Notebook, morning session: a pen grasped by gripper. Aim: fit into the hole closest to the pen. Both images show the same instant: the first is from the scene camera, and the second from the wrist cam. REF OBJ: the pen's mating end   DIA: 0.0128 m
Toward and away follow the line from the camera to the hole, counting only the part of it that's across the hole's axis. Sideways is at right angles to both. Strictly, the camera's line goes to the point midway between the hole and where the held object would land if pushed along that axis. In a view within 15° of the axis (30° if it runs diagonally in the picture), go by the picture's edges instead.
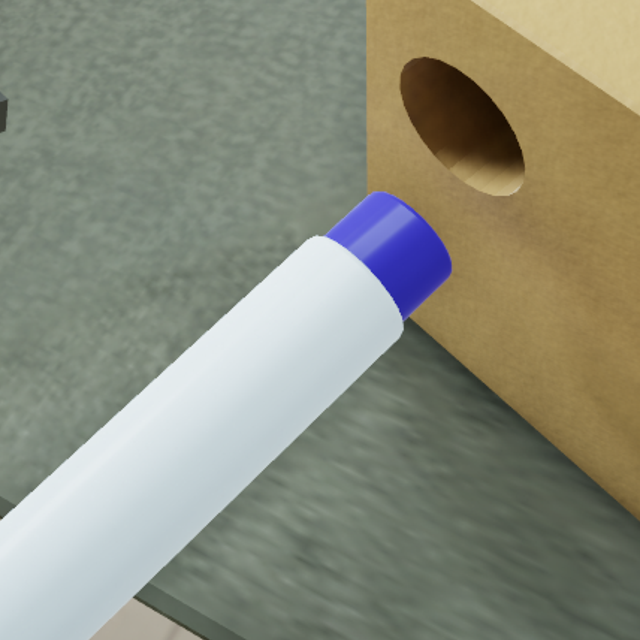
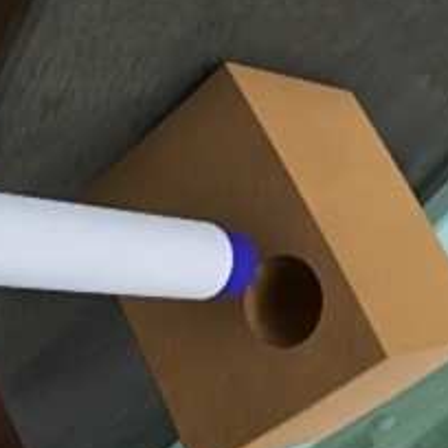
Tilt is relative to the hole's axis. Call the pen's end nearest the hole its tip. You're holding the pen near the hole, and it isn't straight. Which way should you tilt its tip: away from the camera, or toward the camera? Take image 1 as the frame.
away
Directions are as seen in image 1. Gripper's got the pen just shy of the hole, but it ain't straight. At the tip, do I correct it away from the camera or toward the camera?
Away
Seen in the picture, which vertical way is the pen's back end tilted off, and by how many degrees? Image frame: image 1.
Down, 4°
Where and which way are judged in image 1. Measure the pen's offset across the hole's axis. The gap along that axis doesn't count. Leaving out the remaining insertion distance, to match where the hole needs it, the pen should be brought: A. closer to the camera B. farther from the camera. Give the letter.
A
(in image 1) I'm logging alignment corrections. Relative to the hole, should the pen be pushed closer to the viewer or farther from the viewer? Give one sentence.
It should be pushed closer to the viewer.
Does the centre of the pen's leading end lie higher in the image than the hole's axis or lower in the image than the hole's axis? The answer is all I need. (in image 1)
lower
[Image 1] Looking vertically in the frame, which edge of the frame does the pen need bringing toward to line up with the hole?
The top edge
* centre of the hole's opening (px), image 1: (460, 127)
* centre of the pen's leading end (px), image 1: (412, 231)
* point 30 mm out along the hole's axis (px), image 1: (230, 308)
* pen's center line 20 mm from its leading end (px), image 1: (269, 366)
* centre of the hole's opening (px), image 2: (282, 301)
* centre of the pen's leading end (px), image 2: (232, 263)
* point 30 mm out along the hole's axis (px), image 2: (184, 309)
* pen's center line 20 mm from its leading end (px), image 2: (156, 255)
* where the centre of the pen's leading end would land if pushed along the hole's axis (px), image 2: (255, 263)
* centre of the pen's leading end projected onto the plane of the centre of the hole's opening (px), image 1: (466, 188)
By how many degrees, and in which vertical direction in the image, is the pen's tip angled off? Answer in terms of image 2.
5° down
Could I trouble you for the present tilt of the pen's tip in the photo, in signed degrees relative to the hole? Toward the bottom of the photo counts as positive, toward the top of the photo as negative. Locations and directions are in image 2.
+5°
